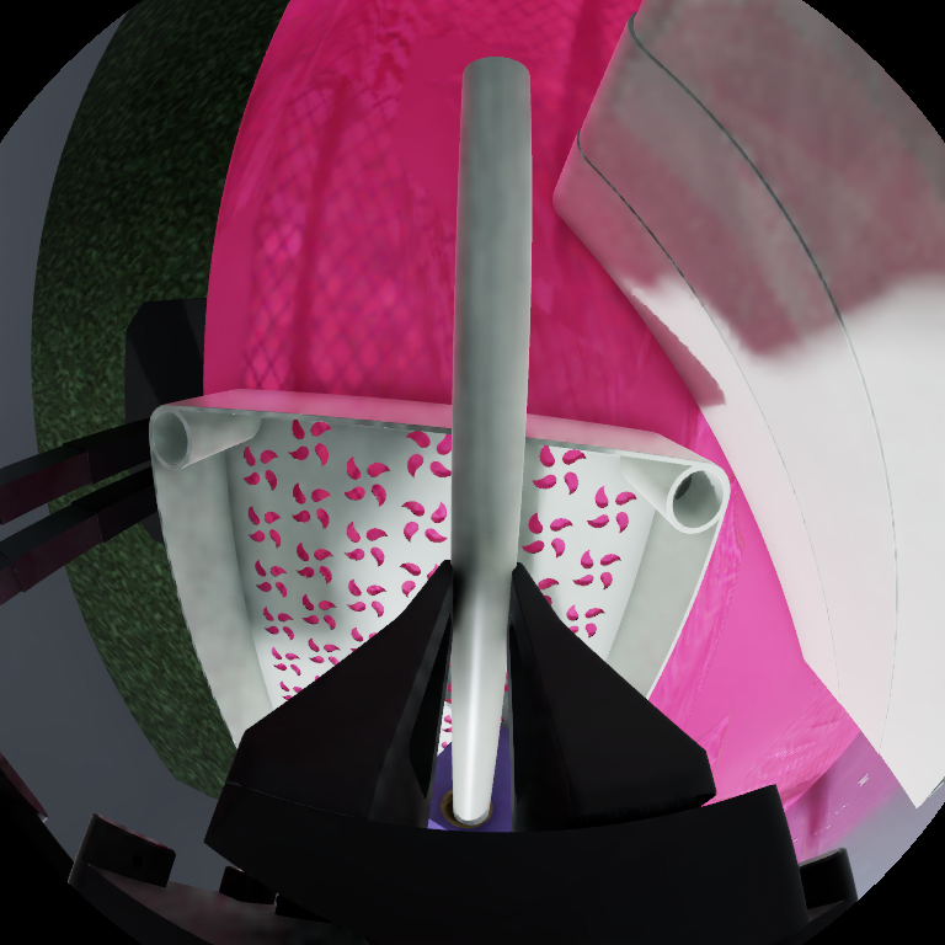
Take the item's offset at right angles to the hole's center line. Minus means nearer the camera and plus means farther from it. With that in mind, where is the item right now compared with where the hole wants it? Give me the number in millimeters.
-2.6 mm
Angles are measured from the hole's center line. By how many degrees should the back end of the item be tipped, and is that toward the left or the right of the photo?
5°, toward the right.
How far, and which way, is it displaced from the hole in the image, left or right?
2.6 mm right
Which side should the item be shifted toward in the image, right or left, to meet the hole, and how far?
Left, 2.6 mm
